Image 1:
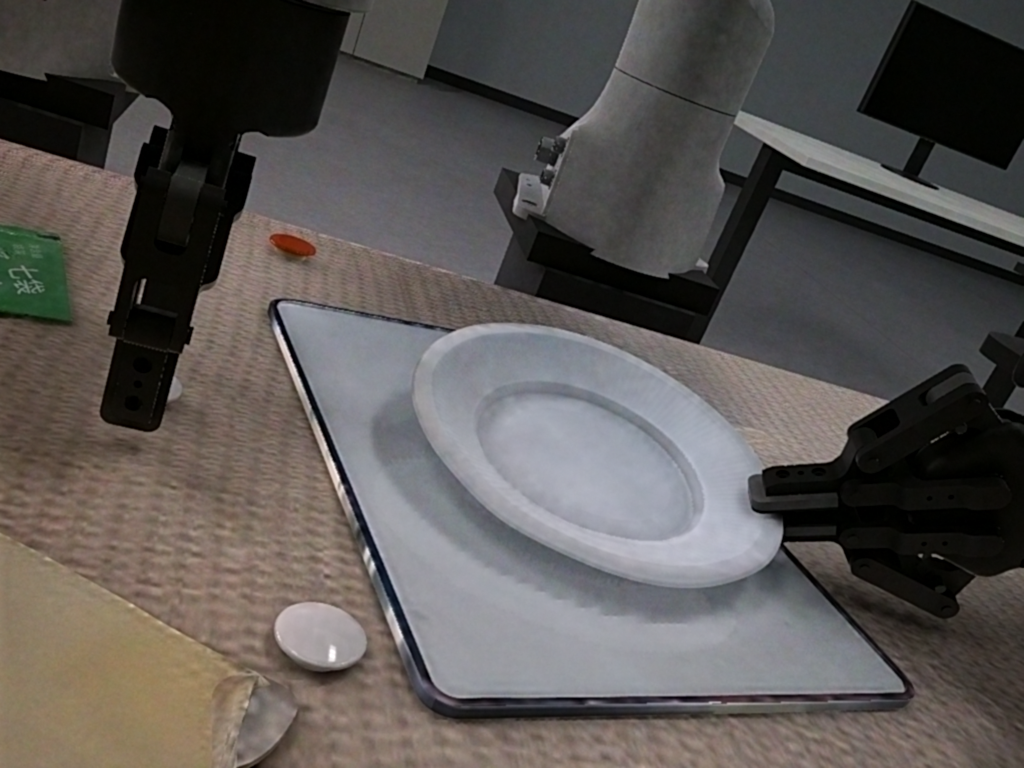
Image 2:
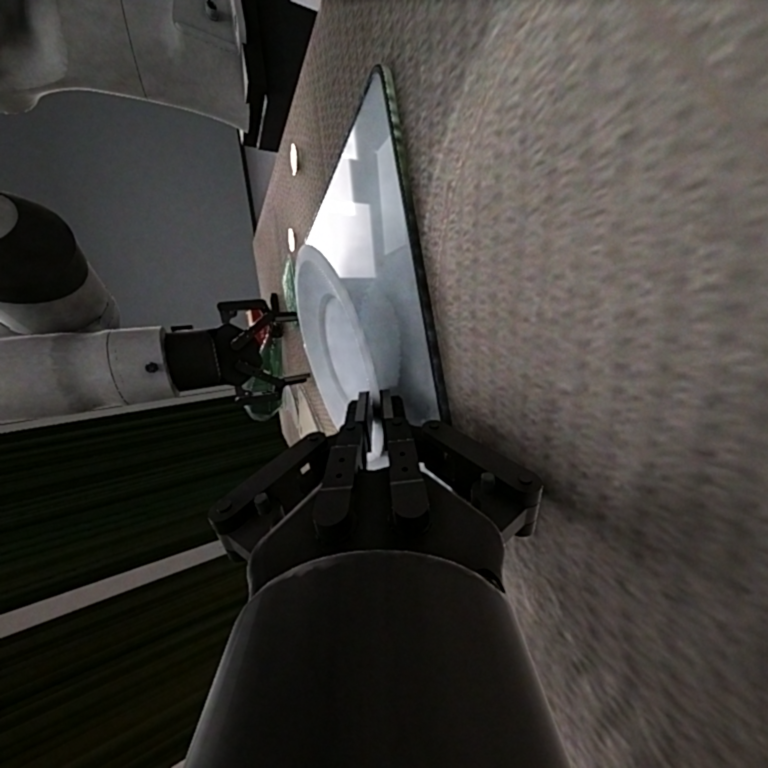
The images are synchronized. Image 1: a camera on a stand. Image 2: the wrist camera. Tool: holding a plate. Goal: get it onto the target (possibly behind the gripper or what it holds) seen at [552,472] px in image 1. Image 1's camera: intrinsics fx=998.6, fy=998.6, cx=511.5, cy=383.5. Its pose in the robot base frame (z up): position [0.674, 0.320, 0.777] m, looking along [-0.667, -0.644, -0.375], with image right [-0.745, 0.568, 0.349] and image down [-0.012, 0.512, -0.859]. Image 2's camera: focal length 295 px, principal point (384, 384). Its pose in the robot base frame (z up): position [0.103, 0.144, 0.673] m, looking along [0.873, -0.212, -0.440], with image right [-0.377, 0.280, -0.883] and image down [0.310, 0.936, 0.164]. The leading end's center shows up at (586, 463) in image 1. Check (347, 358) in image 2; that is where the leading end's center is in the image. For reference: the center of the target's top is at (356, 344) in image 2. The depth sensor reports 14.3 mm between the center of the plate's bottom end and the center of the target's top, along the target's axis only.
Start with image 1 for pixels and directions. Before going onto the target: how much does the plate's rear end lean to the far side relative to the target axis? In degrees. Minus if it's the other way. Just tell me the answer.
-7.9

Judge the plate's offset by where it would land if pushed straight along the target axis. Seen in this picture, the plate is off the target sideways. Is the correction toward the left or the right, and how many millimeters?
Toward the left, 13 mm

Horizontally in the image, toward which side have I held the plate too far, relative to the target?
The right.

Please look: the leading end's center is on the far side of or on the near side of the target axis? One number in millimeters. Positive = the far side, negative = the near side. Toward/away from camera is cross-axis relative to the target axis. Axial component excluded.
-6

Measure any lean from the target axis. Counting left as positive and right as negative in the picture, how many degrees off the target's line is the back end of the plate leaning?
-2.5°

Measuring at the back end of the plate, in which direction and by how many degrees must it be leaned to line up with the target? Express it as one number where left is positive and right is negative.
+2.5°

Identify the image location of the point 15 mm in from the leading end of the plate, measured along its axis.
(599, 438)

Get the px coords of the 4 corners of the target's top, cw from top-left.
(272, 299), (608, 361), (917, 695), (435, 703)

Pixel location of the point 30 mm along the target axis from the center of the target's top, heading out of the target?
(576, 419)

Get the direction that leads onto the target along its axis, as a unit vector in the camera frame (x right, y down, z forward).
[-0.35, 0.86, 0.37]

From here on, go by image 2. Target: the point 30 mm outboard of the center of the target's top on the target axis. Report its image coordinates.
(325, 348)

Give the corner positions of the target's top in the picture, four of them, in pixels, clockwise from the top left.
(379, 60), (466, 552), (346, 474), (305, 246)

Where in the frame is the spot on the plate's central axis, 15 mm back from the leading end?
(331, 363)

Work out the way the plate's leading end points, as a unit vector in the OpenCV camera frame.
[0.87, -0.30, 0.39]

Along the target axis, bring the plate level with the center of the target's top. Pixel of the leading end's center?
(361, 356)

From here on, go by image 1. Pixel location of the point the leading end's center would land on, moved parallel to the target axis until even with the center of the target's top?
(575, 488)
